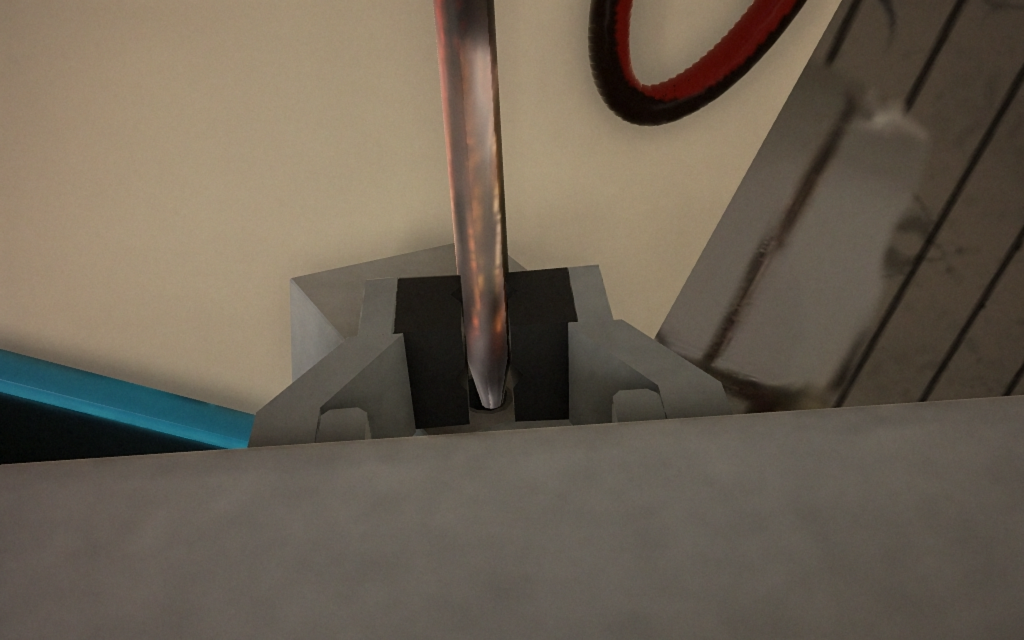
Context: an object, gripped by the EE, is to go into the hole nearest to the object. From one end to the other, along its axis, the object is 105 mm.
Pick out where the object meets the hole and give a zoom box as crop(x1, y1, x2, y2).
crop(330, 280, 610, 560)
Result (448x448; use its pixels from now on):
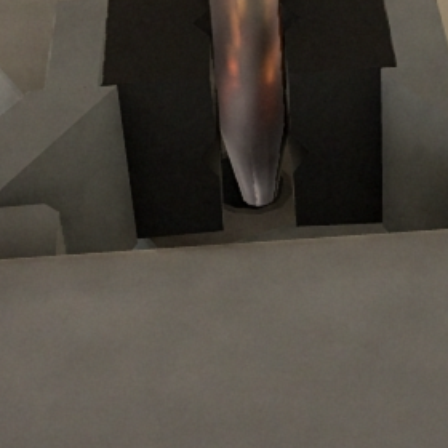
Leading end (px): [259, 196]
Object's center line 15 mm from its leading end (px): [250, 68]
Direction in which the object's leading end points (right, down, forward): [0.05, 0.88, 0.47]
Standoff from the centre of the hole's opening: 5.4 mm
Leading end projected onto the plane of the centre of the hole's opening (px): [255, 237]
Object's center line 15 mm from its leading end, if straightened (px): [273, 74]
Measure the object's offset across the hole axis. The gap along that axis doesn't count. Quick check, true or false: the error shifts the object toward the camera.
True
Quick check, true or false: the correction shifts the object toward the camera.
False
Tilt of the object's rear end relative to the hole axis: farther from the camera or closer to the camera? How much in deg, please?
3° farther
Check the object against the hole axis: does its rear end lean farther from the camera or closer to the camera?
Farther
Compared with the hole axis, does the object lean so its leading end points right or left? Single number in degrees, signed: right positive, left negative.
+9
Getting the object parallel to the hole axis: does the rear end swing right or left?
Right
